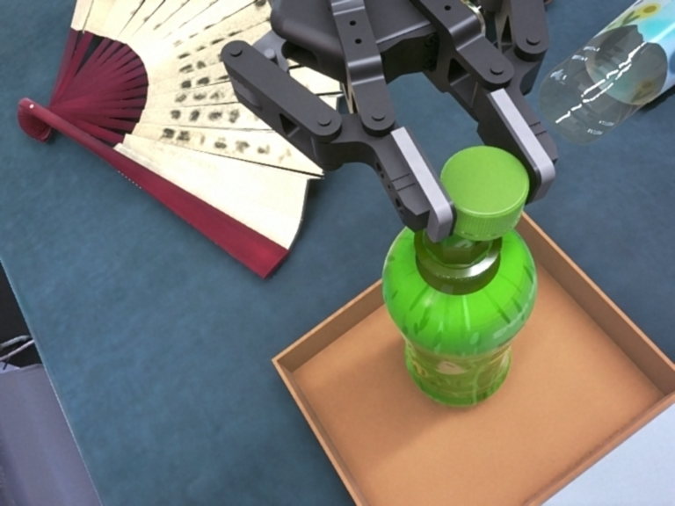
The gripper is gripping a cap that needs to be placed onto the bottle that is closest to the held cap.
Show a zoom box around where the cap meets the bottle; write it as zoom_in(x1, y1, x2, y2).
zoom_in(400, 110, 570, 280)
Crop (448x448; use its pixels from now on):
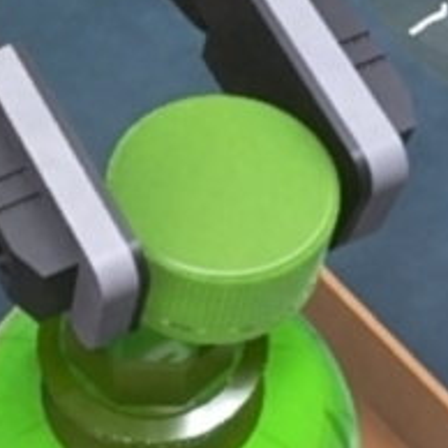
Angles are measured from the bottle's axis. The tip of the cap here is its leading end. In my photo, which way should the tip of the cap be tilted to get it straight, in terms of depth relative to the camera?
Away from the camera
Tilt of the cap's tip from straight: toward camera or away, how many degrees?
Toward, 3°
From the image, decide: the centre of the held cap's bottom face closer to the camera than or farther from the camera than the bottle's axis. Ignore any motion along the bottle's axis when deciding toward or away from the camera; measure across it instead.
Farther
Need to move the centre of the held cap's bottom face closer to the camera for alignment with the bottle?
Yes
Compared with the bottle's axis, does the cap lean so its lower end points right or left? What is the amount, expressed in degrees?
Left, 5°
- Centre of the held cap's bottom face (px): (207, 248)
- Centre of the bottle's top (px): (150, 295)
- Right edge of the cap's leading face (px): (320, 255)
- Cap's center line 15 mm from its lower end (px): (221, 186)
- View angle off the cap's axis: 33°
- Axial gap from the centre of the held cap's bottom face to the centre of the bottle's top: 3.4 mm
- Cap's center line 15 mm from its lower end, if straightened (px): (211, 190)
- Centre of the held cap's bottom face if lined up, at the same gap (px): (150, 283)
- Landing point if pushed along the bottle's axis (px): (206, 260)
